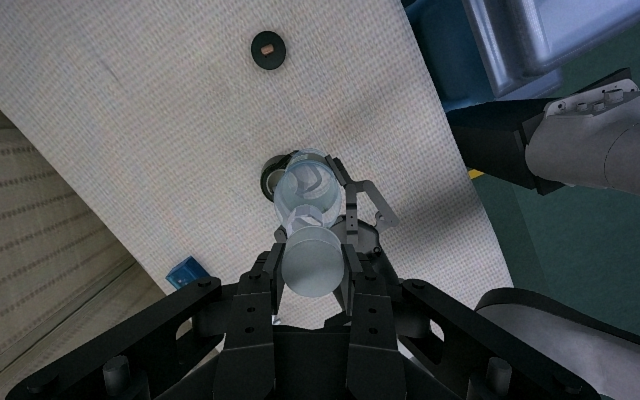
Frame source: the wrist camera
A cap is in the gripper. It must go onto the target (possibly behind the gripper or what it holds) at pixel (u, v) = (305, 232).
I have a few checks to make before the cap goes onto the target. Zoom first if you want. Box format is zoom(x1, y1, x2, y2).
zoom(270, 180, 370, 280)
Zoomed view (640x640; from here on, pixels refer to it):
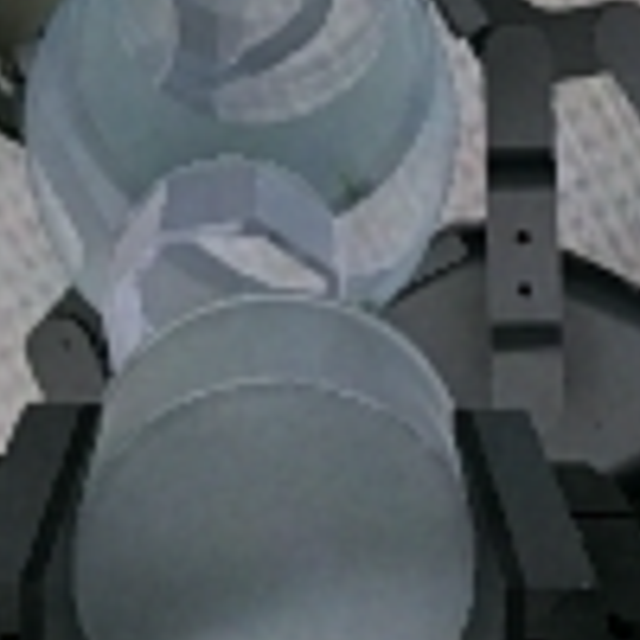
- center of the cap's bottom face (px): [276, 468]
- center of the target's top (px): [227, 335]
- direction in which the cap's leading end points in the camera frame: [-0.02, -0.19, 0.98]
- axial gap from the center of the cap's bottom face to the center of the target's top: 28 mm
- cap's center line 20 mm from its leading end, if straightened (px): [274, 595]
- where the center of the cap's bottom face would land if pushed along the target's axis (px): [277, 335]

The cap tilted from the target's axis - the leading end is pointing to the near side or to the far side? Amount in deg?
far side, 7°

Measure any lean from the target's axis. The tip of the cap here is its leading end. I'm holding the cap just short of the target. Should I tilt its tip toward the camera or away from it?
Toward the camera.

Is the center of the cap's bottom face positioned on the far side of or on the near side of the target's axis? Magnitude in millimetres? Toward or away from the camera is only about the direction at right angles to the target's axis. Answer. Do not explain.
0 mm
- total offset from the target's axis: 5 mm
